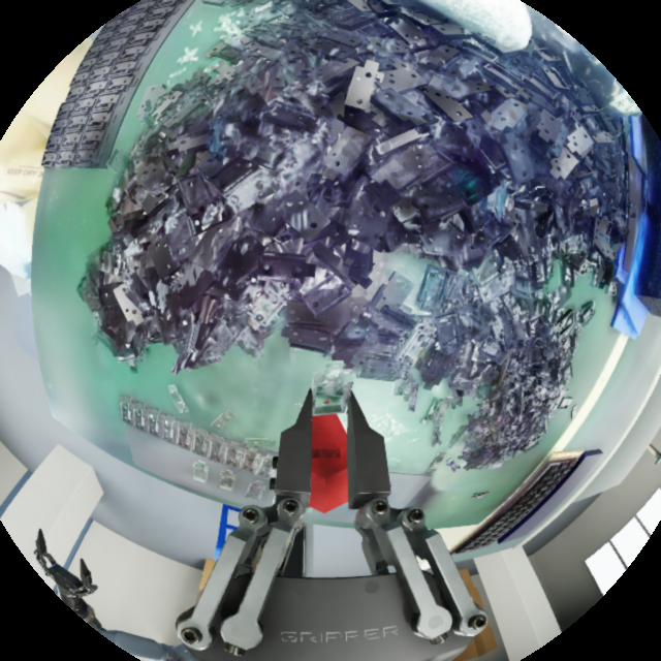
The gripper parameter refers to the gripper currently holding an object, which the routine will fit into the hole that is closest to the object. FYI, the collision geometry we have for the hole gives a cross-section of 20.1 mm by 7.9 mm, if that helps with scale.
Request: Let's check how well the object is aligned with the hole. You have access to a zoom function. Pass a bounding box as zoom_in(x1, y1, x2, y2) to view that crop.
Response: zoom_in(230, 300, 410, 480)
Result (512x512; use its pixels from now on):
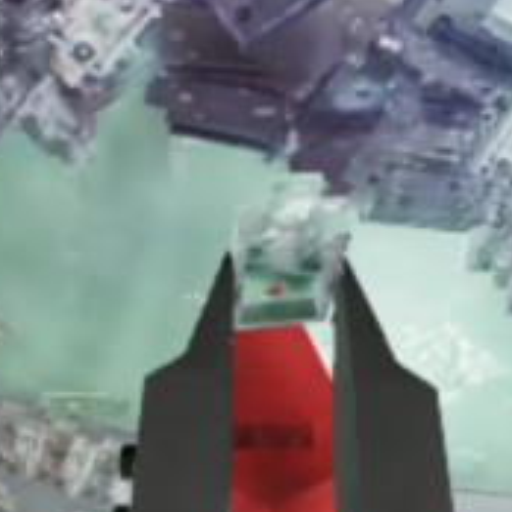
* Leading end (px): (275, 312)
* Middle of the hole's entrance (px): (268, 435)
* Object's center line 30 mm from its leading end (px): (293, 219)
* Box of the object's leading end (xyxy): [226, 294, 325, 330]
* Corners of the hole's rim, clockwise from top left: (221, 422), (313, 422), (316, 448), (221, 448)
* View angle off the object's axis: 31°
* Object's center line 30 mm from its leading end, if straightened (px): (279, 177)
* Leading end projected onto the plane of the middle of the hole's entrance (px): (272, 425)
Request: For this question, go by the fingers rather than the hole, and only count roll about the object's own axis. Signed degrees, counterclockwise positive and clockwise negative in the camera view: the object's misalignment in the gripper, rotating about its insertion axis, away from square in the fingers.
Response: 10°
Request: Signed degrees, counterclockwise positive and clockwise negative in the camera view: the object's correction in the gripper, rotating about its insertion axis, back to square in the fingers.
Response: -10°
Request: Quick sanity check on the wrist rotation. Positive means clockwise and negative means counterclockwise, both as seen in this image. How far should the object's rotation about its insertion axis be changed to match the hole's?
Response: 9°
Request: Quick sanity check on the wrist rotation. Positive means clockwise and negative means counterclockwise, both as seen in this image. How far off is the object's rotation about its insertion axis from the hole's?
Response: -9°
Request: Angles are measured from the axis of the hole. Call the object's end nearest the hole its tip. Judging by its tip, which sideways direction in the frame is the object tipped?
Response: Left
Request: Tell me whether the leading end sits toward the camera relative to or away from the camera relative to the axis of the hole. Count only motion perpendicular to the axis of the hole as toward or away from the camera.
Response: Away
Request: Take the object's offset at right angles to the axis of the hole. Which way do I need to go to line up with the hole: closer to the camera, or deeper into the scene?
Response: Closer to the camera.
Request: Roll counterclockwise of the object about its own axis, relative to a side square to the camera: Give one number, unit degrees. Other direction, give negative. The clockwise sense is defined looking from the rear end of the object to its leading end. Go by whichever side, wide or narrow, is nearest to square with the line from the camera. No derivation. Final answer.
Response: 18
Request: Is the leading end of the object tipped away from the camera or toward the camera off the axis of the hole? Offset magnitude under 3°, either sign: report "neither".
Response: Away
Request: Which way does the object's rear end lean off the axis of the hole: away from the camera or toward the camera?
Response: Toward
